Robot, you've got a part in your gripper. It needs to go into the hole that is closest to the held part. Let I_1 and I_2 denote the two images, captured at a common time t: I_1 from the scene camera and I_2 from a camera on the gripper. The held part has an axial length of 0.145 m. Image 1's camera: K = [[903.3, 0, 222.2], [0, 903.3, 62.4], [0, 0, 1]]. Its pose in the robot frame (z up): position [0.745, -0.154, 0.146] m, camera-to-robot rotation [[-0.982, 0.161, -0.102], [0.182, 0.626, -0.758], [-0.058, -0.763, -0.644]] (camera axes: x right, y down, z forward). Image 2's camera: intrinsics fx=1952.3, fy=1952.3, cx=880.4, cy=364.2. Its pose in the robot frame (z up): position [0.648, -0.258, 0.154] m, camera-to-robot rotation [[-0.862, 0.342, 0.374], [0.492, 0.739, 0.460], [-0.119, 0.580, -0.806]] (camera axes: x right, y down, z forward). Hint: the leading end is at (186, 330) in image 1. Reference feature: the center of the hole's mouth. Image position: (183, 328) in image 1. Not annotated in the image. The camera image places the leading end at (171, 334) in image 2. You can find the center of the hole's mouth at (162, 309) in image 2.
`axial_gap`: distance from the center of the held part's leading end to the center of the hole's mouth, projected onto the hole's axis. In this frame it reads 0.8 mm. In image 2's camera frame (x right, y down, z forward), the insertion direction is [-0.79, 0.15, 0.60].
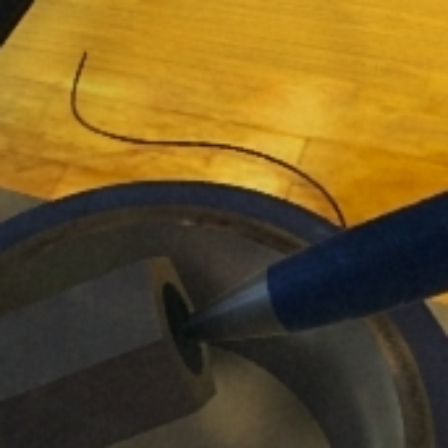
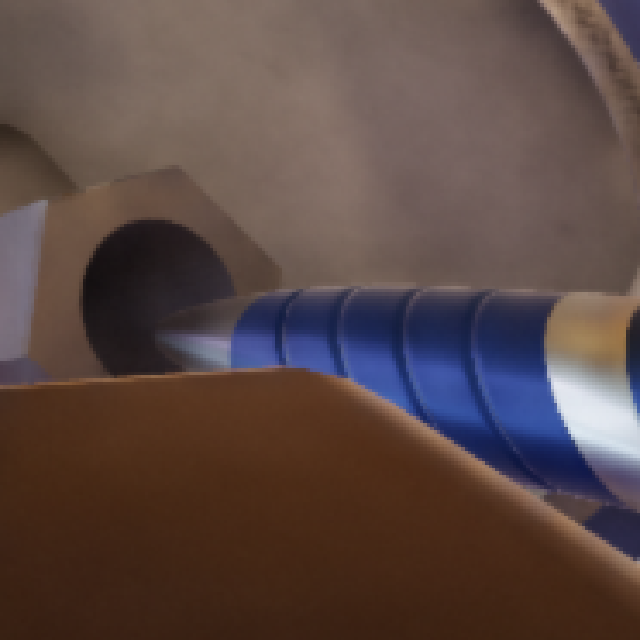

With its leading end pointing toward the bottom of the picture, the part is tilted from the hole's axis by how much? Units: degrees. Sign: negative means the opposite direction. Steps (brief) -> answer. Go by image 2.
Leading end at (171, 334)
30 mm back along its center line: (437, 376)
If it were straight, that would be at (443, 258)
The difference has a component of 110.4 px toward the bottom of the picture
At about 16.1 px/mm, that's 110.4 / 16.1 = 6.9 mm
Its back end leans asin(6.9 / 30) = 13° that way, so its leading end points toward the top of the picture
=> -13
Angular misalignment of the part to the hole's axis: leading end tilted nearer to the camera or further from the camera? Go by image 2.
Further
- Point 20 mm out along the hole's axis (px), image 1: (326, 272)
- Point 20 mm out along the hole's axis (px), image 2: (333, 259)
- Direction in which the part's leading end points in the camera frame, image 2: [-0.78, -0.10, 0.62]
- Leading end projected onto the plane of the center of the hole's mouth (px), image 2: (165, 336)
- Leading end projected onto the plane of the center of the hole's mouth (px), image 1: (181, 333)
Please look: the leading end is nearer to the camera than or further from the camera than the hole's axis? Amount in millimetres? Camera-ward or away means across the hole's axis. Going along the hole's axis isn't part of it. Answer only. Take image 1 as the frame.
Nearer, 1.9 mm
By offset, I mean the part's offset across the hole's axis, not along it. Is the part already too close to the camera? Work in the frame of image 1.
Yes
